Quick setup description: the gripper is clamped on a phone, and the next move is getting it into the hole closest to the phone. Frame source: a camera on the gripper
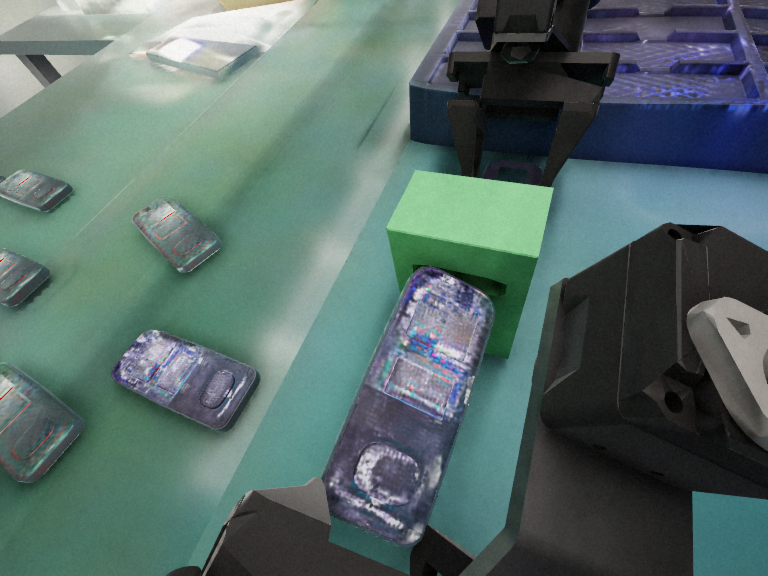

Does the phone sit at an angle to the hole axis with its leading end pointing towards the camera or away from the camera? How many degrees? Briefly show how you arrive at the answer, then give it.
If it were straight, the phone would be seen about 56° from end-on
It's seen about 63° from end-on
Its back end leans 63 - 56 = 7° away from the camera, so its leading end points towards the camera
So: Towards, 7 degrees
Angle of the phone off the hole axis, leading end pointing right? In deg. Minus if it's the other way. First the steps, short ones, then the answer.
Leading end at (456, 281)
50 mm back along its center line: (421, 372)
If it were straight, that would be at (426, 370)
The difference has a component of 3.3 px left
At about 2.25 px/mm, that's 3.3 / 2.25 = 1.5 mm
Its back end leans asin(1.5 / 50) = 2° that way, so its leading end points right
So: 2
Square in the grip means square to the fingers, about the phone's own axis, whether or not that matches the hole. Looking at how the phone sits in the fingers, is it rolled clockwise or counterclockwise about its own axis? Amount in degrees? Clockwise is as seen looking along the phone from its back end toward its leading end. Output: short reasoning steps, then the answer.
Across its leading end, its midline runs from (426, 266) to (486, 297)
Square in the fingers, that would run from (426, 266) to (486, 297)
So it's rolled about 0°
So: 0 degrees
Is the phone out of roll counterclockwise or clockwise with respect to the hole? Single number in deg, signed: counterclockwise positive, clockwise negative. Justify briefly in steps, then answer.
Across its leading end, its midline runs from (426, 266) to (486, 297)
Matched to the hole, that would run from (424, 273) to (490, 291)
So it's rolled about 26° clockwise
So: -26
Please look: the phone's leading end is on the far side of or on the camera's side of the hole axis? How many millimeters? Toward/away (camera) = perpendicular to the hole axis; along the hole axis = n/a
Camera's side, 0.5 mm
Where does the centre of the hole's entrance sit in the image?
(457, 279)
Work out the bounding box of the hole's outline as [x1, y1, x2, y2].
[412, 264, 506, 295]
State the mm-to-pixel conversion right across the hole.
2.0
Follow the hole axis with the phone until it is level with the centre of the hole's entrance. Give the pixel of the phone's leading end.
(457, 279)
